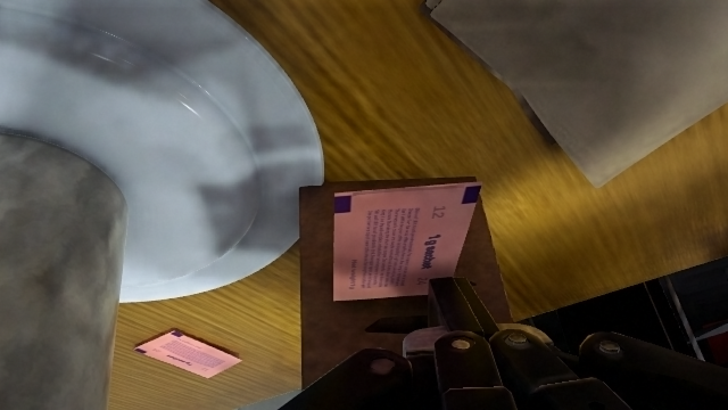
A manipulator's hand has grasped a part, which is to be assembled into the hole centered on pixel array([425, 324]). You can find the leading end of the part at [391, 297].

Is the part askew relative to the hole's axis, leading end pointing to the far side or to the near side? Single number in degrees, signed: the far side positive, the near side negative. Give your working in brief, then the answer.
If it were straight, the part would be seen about 28° from end-on
It's seen about 23° from end-on
Its back end leans 28 - 23 = 5° to the near side, so its leading end points to the far side
Final answer: 5
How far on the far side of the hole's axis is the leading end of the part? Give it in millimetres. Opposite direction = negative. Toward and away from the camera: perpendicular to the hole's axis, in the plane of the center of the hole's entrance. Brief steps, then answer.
Leading end at [391, 297], hole at [425, 324]
Gap along the axis ≈ 10.2 mm
Pushed straight in, it lands at [388, 312]
Its miss has a component of 3.2 px to the far side
Scale that way ≈ 2.84 px/mm
Offset = 3.2 / 2.84 = 1.1 mm
Final answer: 1.1
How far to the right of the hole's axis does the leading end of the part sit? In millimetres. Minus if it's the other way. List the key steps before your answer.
Leading end at [391, 297], hole at [425, 324]
Gap along the axis ≈ 10.2 mm
Pushed straight in, it lands at [388, 312]
Its miss has a component of 38.3 px left
Scale that way ≈ 3.15 px/mm
Offset = 38.3 / 3.15 = 12.2 mm
Final answer: -12.2
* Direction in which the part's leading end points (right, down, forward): [-0.03, 0.53, 0.85]
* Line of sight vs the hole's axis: 26°
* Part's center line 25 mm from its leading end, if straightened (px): [398, 253]
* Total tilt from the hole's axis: 5°
